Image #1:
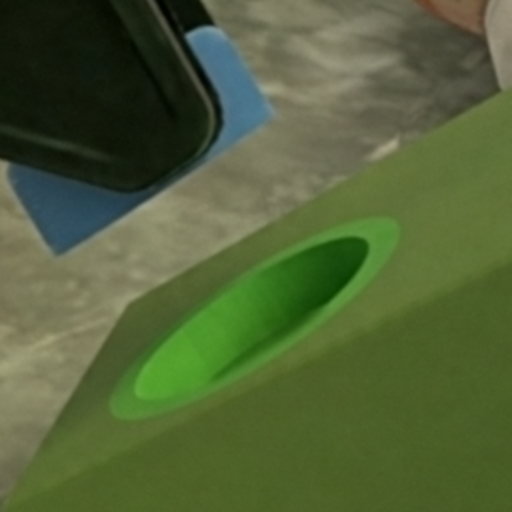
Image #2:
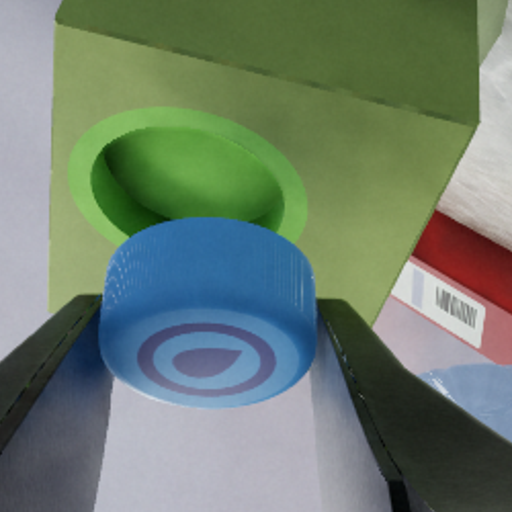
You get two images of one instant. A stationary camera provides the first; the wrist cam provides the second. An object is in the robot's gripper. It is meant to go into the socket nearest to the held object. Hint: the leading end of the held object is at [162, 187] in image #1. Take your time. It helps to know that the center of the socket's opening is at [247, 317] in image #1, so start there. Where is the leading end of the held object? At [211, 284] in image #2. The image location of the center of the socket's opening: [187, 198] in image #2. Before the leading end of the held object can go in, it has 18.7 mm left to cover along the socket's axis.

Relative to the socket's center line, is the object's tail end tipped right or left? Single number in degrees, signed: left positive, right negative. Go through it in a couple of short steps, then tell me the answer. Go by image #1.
Leading end at [162, 187]
10 mm back along its center line: [121, 121]
If it were straight, that would be at [119, 122]
The difference has a component of 2.4 px right
At about 8.05 px/mm, that's 2.4 / 8.05 = 0.3 mm
Its tail end leans asin(0.3 / 10) = 2° that way, so its leading end points left
So: -2
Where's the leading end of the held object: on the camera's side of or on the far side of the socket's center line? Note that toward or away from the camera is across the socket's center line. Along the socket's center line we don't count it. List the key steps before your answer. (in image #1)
Image #1: leading end at [162, 187], socket at [247, 317]
Image #2: leading end at [211, 284], socket at [187, 198]
Let g be the gap along the axis, d the offset away from image #1's camera, and s the offset to the right in image #1
s ≈ 0.2 mm
In image #1 it looks 20.1 mm out along the axis: 0.97 g + 0.26 d = 20.1
In image #2 it looks 7.1 mm across the axis (right is positive): 0.92 d + 0.4 s = 7.1
Solving: g = 18.7 mm, d = 7.6 mm
So: Far side
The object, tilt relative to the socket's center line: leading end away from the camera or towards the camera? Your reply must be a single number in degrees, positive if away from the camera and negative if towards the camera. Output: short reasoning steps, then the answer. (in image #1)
Leading end at [162, 187]
10 mm back along its center line: [121, 121]
If it were straight, that would be at [119, 122]
The difference has a component of 1.0 px away from the camera
At about 0.79 px/mm, that's 1.0 / 0.79 = 1.3 mm
Its tail end leans asin(1.3 / 10) = 7° that way, so its leading end points towards the camera
So: -7
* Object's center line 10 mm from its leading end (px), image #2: [208, 338]
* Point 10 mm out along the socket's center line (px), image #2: [175, 242]
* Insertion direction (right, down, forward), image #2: [0.13, -0.74, 0.66]
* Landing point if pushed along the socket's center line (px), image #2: [230, 198]
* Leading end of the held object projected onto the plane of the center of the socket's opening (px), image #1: [240, 303]
